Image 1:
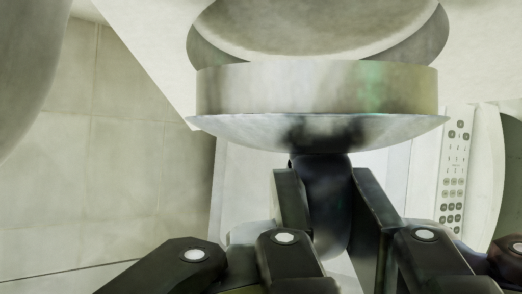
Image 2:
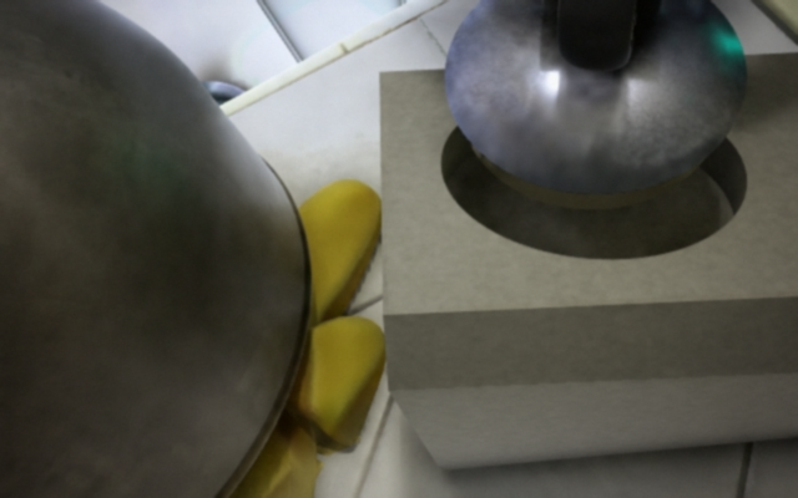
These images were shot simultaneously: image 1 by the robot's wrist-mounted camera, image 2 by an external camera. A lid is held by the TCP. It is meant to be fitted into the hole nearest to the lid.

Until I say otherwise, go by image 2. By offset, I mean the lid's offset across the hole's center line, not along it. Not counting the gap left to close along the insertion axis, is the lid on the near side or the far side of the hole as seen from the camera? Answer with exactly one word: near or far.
far
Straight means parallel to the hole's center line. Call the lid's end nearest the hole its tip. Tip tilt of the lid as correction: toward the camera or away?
As correction, the tip should be tilted 22° toward the camera.
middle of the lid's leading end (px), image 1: (315, 74)
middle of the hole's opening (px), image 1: (315, 49)
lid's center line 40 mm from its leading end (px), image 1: (314, 214)
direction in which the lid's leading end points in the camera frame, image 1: [0.00, -1.00, -0.01]
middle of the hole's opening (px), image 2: (590, 161)
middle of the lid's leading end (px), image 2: (588, 99)
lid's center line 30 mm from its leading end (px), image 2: (596, 20)
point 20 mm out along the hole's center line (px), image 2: (598, 95)
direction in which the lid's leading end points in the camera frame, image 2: [0.12, 0.47, 0.87]
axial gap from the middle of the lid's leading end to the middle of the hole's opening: 13.3 mm
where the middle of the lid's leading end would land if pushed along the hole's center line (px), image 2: (583, 141)
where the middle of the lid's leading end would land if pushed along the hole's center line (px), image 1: (312, 33)
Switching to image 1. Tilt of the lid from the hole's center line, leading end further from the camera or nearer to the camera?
nearer
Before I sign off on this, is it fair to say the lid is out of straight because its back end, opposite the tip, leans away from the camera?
Yes
